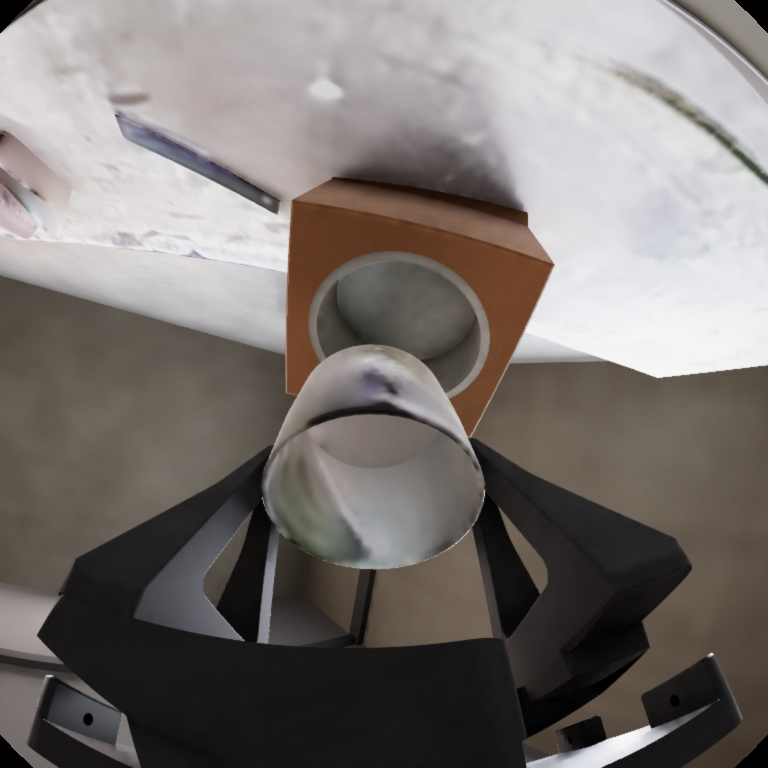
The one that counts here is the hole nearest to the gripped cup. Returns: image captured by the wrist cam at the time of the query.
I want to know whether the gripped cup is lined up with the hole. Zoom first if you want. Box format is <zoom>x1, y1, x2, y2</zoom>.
<zoom>170, 150, 600, 580</zoom>
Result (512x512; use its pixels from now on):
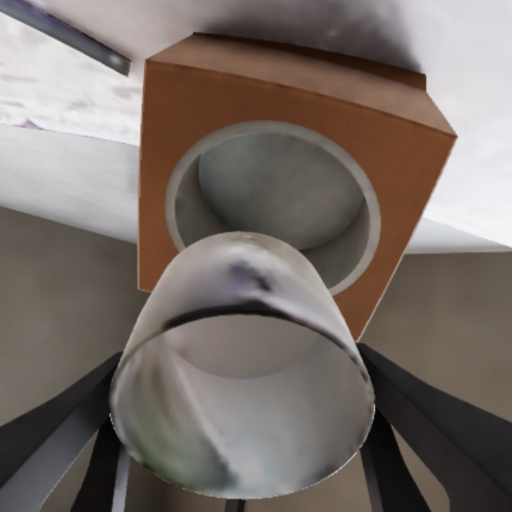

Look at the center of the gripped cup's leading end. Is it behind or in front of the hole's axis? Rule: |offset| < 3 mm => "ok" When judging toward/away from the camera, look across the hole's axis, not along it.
Behind

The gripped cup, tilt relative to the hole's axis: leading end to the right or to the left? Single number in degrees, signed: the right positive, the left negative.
-8.0

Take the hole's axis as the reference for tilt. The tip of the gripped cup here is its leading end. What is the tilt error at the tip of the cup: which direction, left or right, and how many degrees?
Left, 8.0°

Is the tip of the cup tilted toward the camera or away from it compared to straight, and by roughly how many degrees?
Away from the camera, 15.7°

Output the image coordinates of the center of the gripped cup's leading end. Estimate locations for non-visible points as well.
[241, 311]

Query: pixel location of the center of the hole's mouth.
[271, 226]

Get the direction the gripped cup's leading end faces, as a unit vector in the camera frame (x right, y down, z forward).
[-0.03, -0.45, 0.89]

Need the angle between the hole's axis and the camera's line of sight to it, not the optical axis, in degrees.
34.3

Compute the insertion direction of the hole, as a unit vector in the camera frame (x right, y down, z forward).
[0.16, -0.65, 0.75]

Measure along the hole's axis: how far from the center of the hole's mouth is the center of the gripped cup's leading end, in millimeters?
19.8 mm

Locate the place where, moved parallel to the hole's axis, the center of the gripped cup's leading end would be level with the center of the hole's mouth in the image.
[251, 273]
